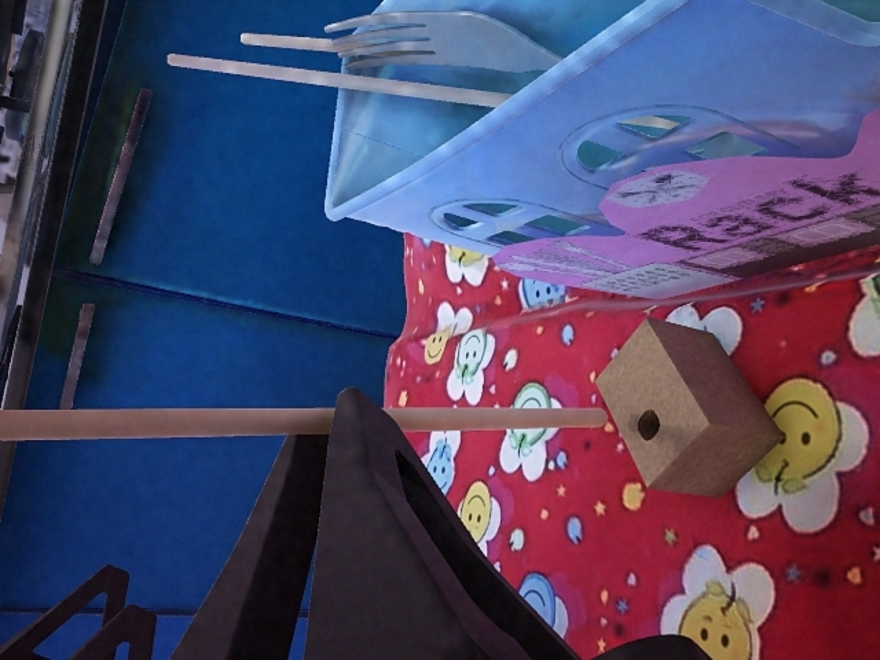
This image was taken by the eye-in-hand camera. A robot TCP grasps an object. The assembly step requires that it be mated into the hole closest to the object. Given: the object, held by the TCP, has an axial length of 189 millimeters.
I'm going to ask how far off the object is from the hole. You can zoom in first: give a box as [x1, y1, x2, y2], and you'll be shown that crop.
[480, 320, 710, 550]
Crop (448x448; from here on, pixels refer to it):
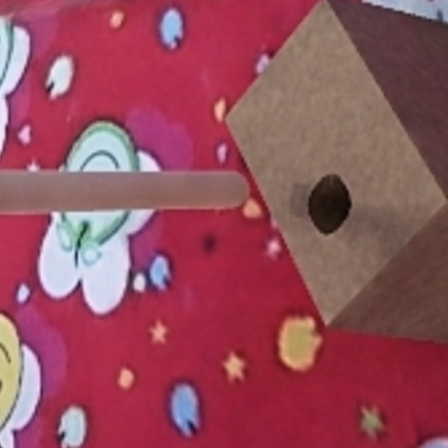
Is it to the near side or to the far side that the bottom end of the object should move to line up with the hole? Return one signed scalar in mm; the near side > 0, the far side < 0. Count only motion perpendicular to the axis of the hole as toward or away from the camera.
+7
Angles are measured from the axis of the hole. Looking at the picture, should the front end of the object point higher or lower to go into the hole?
lower
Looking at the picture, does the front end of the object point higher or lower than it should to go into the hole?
higher
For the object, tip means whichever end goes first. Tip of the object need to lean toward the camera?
Yes
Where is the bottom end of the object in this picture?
[236, 189]
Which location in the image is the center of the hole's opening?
[329, 204]
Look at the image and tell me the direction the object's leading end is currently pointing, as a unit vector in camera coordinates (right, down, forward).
[0.65, 0.08, 0.75]
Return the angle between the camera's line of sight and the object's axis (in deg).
29
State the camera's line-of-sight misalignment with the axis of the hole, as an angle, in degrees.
47
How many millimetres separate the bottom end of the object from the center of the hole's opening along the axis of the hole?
11 mm
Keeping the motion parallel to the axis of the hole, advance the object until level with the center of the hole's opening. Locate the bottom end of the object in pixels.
[296, 199]
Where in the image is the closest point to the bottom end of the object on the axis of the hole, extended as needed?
[267, 193]
